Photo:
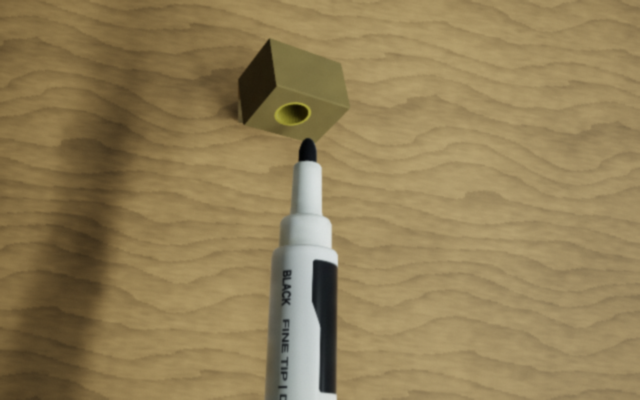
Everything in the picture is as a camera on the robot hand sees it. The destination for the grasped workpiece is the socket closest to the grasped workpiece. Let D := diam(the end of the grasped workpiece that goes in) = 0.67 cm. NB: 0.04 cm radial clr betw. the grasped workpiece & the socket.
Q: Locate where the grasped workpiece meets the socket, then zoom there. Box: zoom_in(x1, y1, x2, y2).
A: zoom_in(180, 60, 390, 270)
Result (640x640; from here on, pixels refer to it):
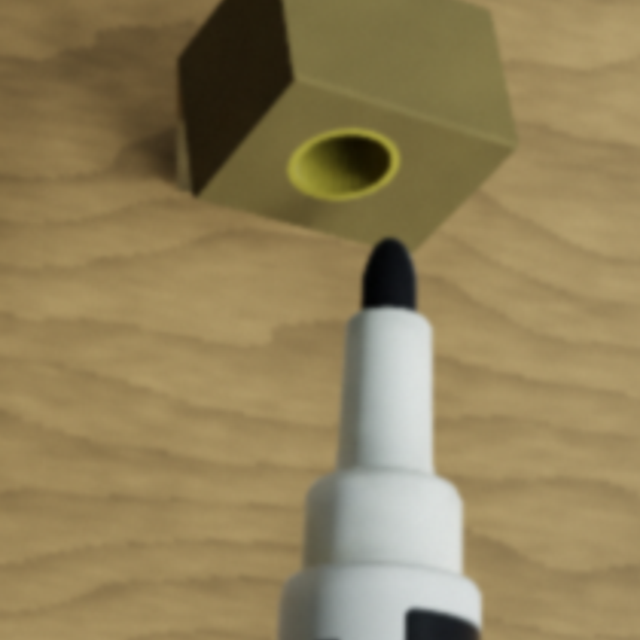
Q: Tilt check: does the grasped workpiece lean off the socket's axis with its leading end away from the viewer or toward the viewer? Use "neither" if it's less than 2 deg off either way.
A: Toward
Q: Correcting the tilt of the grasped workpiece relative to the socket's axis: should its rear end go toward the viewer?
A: Yes
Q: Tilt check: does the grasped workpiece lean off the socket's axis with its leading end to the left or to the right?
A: Right
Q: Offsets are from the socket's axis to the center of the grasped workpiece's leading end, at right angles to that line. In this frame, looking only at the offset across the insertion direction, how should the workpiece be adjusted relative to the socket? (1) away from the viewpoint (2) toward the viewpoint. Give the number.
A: 2
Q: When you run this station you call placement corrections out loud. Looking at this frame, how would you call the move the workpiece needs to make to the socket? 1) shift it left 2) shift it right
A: 1
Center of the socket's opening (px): x=343, y=165
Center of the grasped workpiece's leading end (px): x=390, y=239
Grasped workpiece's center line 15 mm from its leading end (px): x=385, y=423
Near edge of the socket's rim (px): x=338, y=135
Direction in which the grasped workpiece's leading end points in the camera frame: [0.02, -0.94, 0.34]
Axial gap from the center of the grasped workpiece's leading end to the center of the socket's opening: 7.2 mm
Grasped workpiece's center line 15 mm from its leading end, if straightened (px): x=418, y=404
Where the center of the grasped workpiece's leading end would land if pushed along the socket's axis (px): x=378, y=164
